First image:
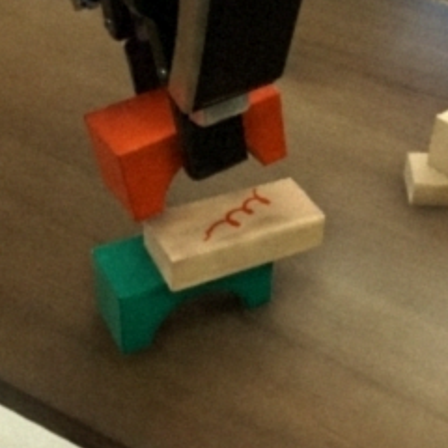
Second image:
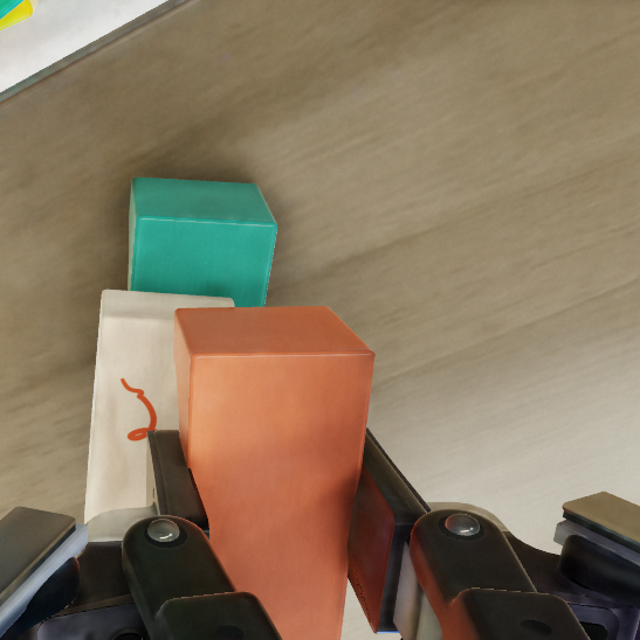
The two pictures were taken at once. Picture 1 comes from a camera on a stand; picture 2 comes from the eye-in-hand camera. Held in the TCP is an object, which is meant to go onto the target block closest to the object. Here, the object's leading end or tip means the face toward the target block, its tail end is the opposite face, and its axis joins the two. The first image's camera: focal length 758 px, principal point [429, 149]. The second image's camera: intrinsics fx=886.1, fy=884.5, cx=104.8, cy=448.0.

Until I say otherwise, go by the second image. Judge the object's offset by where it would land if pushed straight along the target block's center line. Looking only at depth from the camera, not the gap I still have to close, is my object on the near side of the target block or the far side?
It's on the near side.

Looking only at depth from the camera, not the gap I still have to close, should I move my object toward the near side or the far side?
Toward the far side.

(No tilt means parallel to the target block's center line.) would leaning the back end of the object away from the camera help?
yes

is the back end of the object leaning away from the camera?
no

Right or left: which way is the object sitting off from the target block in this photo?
right

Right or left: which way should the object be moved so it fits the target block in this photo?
left

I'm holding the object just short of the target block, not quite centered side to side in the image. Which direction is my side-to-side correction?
Leftward.

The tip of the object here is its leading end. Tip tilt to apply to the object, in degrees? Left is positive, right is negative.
-3°

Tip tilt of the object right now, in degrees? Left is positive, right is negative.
+3°

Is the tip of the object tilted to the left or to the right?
The tip is tilted to the left.

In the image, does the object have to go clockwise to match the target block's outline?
Yes.

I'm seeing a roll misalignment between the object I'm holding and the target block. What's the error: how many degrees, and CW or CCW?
5° CCW
